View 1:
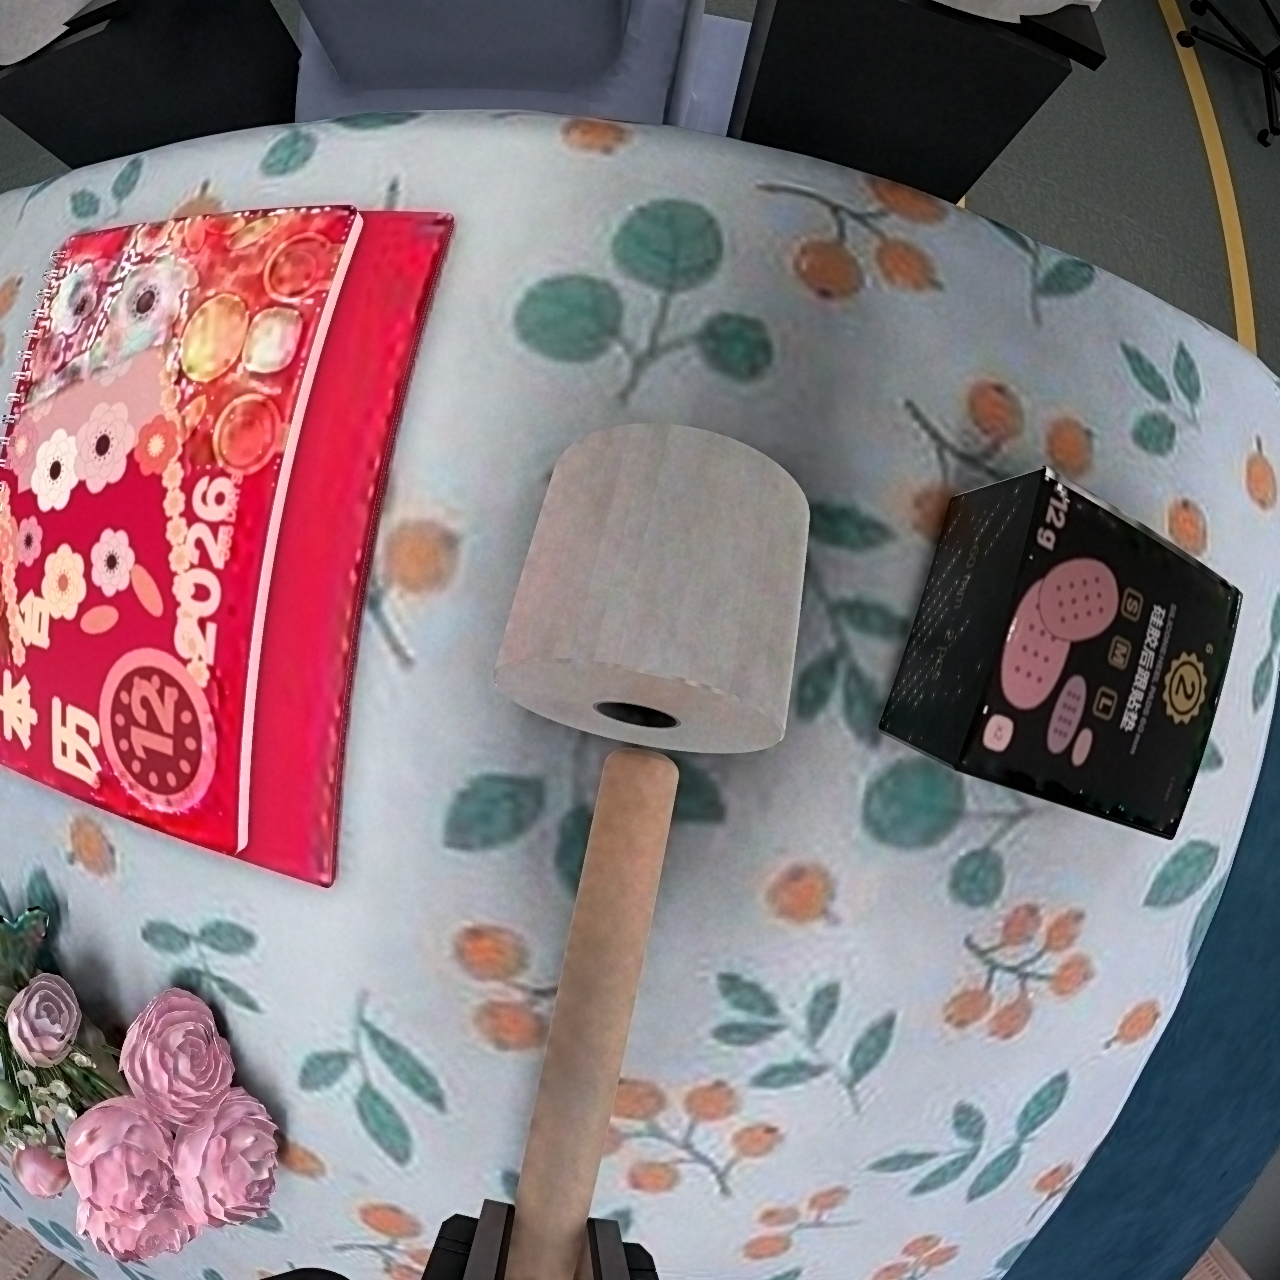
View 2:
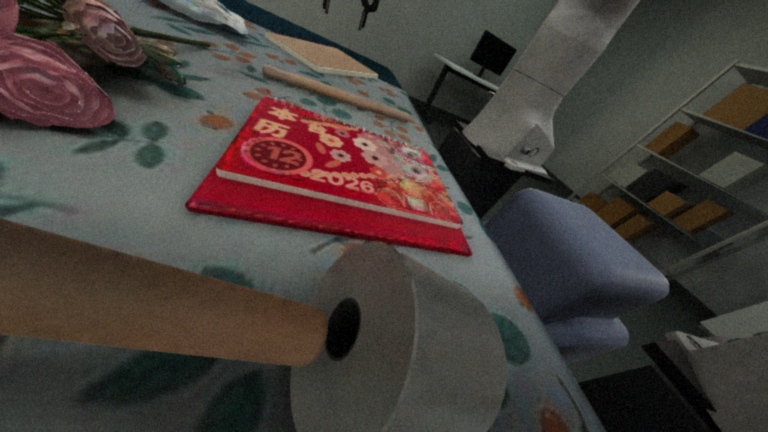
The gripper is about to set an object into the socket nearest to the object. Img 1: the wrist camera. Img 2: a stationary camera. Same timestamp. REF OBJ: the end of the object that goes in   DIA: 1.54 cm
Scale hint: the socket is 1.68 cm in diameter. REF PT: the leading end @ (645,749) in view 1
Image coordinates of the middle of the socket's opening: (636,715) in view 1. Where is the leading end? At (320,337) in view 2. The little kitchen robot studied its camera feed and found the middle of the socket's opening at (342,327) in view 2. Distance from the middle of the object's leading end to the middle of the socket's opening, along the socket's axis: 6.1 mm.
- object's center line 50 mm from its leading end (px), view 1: (598,988)
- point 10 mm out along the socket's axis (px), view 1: (626,762)

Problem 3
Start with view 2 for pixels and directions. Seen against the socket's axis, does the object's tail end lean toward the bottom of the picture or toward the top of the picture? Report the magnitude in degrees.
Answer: down, 0.5 deg
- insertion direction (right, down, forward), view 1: [0.20, -0.92, 0.34]
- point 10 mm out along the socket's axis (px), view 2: (315,320)
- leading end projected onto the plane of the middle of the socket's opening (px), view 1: (651,721)
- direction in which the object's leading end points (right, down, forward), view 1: [0.19, -0.92, 0.34]
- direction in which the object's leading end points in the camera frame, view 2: [0.70, 0.46, 0.54]
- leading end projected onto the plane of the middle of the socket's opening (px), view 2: (336,340)

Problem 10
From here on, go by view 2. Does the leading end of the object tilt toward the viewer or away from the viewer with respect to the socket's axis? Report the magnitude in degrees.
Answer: away, 0.2 deg
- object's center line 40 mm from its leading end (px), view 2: (151,304)
